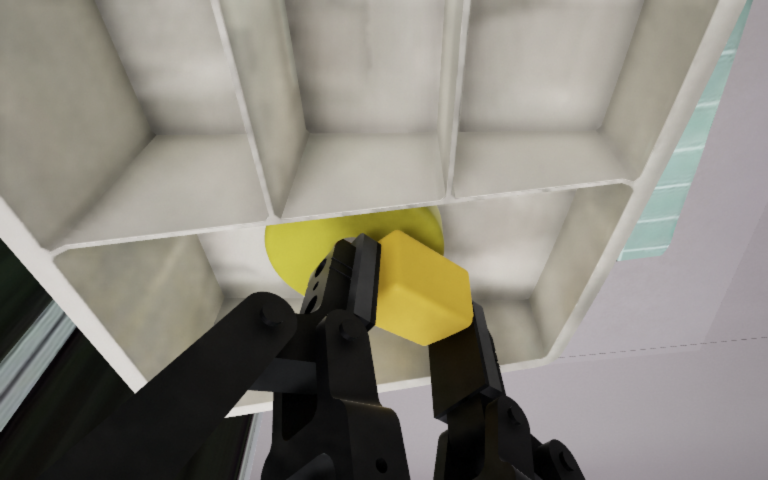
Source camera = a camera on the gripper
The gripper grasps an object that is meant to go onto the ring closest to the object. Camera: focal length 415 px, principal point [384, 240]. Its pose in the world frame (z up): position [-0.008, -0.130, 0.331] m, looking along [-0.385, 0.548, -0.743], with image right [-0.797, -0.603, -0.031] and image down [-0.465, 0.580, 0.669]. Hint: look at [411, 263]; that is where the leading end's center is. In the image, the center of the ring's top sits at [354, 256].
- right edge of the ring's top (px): [442, 261]
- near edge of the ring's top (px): [352, 183]
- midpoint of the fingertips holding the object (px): [406, 297]
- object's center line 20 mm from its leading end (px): [411, 314]
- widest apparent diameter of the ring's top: 179 px
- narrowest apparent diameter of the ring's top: 128 px
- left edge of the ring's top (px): [265, 252]
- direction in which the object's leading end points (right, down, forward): [0.03, -0.79, 0.62]
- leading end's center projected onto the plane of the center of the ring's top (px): [410, 256]
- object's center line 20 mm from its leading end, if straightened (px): [412, 308]
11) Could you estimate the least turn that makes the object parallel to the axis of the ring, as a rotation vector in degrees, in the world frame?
[8, 6, 0]
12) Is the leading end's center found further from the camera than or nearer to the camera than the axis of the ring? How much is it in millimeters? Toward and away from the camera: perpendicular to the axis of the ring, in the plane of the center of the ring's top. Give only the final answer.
nearer, 1.6 mm
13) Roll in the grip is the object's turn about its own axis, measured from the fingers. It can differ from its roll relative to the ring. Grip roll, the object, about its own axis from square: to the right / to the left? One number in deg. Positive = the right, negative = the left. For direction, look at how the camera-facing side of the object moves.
6
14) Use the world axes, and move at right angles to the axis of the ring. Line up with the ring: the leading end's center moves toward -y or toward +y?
+y
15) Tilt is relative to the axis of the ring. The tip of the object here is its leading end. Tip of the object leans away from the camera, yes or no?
No
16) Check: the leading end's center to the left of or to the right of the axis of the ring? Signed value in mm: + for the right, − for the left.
20.5
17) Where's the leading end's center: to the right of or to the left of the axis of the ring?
right
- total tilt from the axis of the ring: 10 degrees
